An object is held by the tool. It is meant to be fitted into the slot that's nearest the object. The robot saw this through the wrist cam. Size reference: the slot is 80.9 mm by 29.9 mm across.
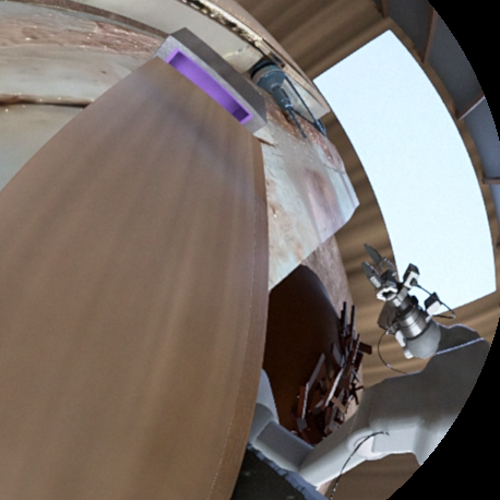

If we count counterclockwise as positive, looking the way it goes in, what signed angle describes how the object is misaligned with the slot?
2°

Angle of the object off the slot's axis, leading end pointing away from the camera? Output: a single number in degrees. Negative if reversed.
4

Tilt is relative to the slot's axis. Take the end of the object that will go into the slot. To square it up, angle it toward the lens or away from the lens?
Toward the lens

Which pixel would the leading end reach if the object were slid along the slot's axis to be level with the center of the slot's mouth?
[212, 80]

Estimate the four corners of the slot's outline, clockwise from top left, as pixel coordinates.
[178, 50], [249, 114], [226, 132], [158, 74]

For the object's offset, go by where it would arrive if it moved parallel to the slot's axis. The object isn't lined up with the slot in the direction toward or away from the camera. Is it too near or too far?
Too near

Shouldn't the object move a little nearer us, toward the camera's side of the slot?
No

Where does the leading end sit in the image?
[197, 114]

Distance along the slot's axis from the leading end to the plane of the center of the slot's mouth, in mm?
Unclear at this size: roughly 66 to 89 mm. A closer look would settle it.

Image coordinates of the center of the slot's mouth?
[204, 93]

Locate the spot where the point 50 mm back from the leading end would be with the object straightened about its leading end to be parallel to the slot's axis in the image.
[177, 162]
